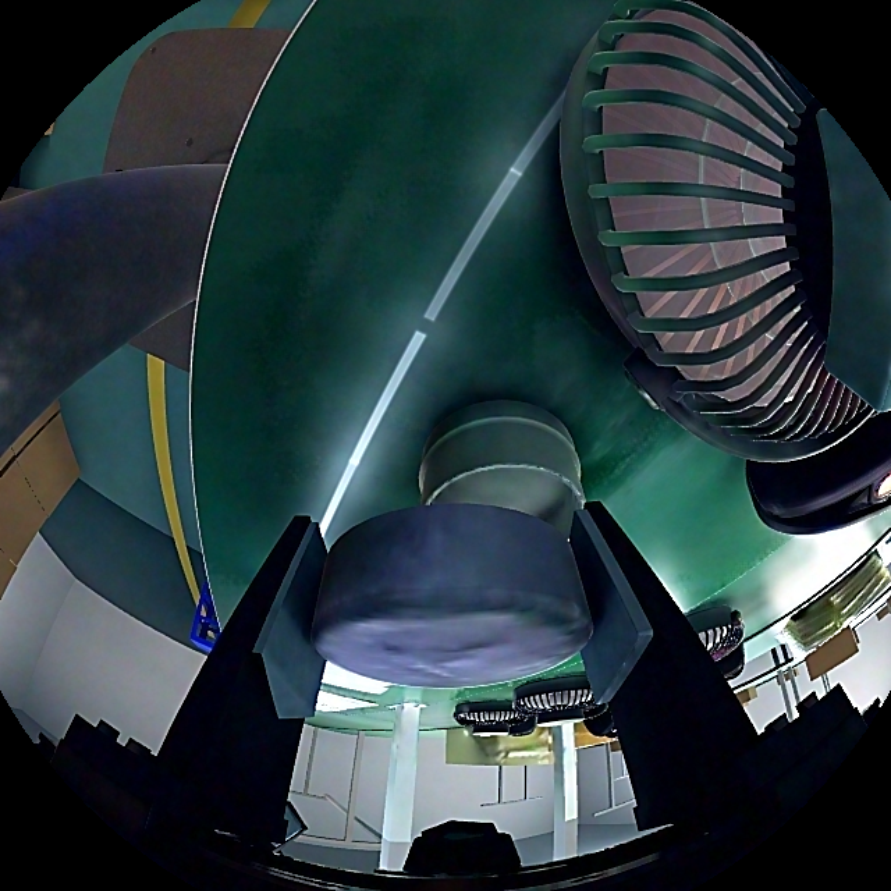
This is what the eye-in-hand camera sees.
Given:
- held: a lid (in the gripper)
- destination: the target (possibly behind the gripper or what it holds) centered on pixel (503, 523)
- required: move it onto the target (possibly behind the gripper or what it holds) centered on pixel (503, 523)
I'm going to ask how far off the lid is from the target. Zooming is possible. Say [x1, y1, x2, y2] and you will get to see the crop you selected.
[90, 230, 610, 750]
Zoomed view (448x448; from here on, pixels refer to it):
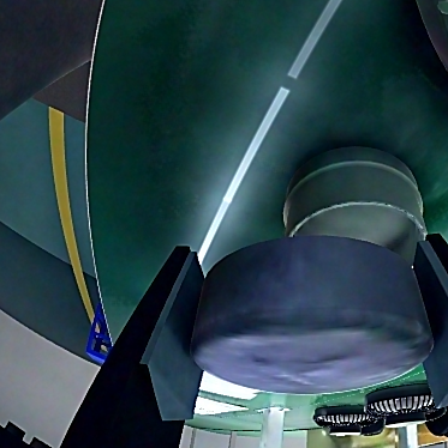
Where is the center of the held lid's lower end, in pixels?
[310, 306]
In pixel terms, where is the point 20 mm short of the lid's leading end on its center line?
[312, 371]
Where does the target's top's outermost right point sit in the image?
[427, 249]
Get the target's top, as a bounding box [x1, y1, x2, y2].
[283, 199, 428, 289]
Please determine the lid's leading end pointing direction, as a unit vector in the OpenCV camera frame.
[-0.02, -0.62, 0.78]
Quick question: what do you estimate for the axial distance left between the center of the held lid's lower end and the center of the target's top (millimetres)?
32.6 mm
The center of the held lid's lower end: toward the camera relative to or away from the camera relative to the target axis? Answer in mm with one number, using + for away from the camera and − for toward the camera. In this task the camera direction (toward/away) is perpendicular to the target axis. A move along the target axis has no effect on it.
-17.1
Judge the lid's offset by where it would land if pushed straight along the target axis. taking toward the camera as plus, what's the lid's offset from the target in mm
+17.1 mm
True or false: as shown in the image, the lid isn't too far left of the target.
False
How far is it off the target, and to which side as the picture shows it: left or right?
15.6 mm to the left
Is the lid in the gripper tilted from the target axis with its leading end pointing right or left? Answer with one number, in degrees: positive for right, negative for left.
-4
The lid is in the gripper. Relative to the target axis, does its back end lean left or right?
Right
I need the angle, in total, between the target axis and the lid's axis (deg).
4°
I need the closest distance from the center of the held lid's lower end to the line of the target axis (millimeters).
23.2 mm
